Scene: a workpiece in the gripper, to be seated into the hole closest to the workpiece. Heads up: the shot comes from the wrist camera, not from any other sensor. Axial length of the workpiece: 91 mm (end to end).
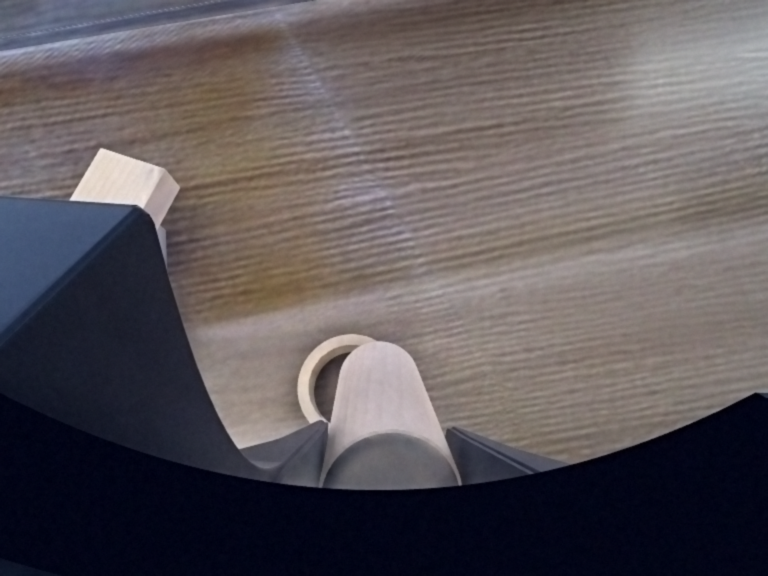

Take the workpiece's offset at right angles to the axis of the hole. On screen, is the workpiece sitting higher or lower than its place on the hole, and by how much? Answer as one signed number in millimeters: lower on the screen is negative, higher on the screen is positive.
+0.6 mm
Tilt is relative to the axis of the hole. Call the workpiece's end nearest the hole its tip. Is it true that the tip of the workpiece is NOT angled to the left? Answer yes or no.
no
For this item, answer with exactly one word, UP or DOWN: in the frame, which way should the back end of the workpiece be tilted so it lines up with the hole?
UP
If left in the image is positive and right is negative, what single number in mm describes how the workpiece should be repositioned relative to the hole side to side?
+11.6 mm
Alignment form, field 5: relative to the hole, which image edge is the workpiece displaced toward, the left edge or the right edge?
Right edge
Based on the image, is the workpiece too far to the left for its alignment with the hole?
No
